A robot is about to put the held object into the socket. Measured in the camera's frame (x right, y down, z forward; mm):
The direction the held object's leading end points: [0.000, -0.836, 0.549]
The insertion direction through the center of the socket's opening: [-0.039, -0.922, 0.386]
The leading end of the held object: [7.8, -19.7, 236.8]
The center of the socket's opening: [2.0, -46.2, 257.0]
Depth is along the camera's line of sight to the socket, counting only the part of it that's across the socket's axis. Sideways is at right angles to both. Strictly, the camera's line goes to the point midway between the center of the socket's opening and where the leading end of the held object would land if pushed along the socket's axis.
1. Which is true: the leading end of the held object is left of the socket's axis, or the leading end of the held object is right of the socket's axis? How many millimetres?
right, 5.0 mm

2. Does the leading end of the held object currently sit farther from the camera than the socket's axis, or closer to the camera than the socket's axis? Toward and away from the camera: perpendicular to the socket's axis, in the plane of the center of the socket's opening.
closer

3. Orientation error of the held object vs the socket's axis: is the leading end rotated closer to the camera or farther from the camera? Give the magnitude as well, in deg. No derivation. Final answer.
farther, 11°

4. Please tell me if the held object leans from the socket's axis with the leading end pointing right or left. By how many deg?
right, 2°
